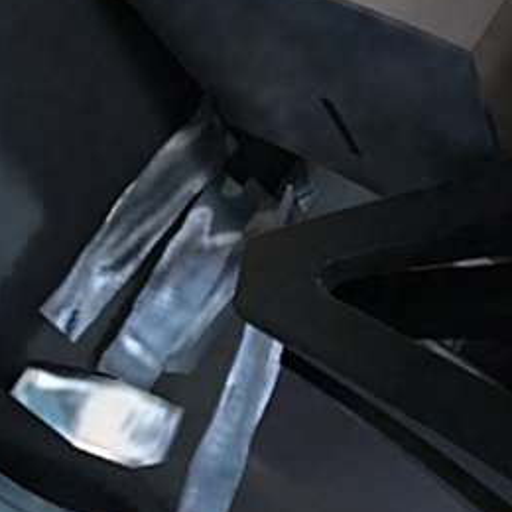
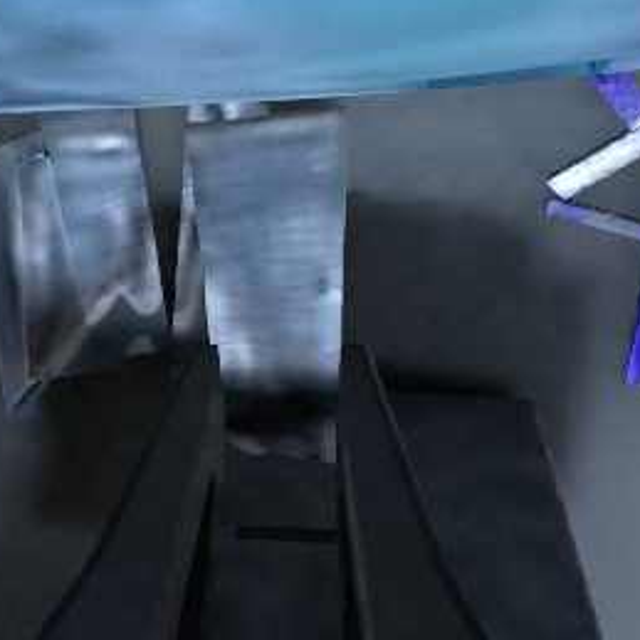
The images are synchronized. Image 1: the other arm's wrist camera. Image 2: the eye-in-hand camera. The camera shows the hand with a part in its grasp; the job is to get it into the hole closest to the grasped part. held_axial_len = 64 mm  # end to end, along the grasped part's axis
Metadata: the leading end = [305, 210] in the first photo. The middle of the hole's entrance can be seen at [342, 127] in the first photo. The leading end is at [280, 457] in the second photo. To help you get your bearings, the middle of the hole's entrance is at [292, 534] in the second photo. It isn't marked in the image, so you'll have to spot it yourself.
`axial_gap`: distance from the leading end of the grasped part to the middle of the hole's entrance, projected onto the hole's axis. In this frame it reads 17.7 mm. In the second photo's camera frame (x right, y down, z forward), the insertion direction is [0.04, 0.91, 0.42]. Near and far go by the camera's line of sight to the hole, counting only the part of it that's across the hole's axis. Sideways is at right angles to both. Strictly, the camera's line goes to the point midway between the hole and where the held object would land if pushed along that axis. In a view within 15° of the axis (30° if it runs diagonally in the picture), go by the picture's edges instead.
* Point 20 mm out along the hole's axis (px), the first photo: [285, 211]
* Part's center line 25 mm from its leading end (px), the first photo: [266, 334]
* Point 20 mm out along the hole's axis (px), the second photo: [290, 436]
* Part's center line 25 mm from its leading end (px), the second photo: [275, 354]
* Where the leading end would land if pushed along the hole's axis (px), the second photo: [282, 544]
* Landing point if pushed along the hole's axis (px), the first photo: [354, 136]
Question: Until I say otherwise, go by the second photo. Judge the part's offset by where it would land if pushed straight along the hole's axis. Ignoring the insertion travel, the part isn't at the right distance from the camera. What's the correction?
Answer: Move it farther from the camera.
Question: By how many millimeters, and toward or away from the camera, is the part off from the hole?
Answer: 1.9 mm toward the camera.
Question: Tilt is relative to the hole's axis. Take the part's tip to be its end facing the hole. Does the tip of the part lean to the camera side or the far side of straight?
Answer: It leans to the far side, by 16°.
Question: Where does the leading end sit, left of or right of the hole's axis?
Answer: Left
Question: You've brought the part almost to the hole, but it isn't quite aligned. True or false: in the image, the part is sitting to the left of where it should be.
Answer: True
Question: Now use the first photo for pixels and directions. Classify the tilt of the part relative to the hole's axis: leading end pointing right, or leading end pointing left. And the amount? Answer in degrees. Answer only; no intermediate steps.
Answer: 14 degrees left
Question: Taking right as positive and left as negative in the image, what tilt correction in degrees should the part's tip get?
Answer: 14°
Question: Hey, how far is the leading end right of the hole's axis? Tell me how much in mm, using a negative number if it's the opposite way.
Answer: 2.4
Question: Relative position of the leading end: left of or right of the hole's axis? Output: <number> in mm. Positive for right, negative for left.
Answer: 2.4
